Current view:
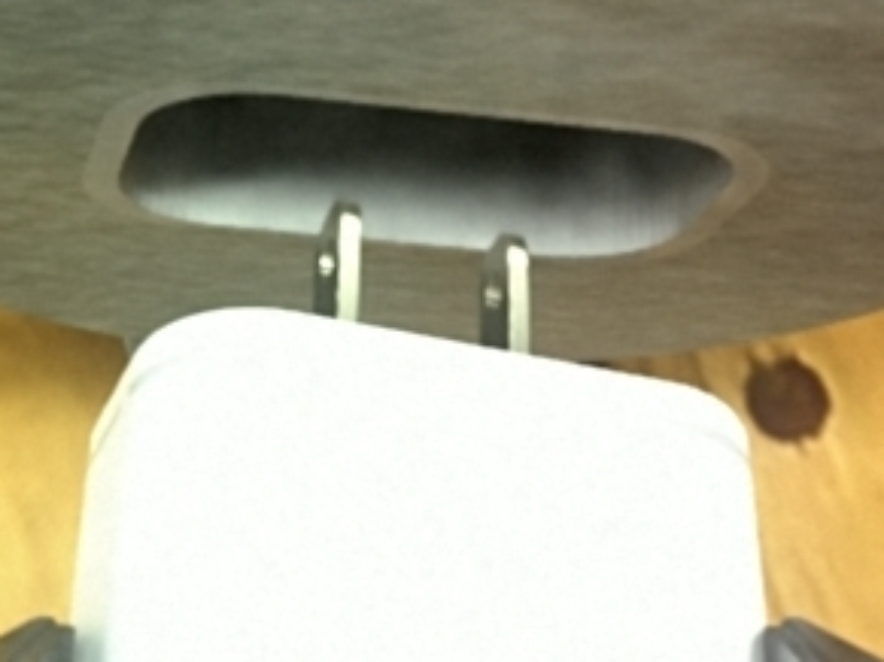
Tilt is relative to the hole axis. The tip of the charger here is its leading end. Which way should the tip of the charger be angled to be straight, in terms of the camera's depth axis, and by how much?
Toward the camera, 13°
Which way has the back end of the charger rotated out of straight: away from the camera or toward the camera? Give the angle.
Toward the camera, 13°
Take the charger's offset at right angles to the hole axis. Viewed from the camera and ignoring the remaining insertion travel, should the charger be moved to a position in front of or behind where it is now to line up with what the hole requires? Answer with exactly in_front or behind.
behind
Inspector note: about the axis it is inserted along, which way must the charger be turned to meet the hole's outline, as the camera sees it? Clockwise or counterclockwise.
counterclockwise
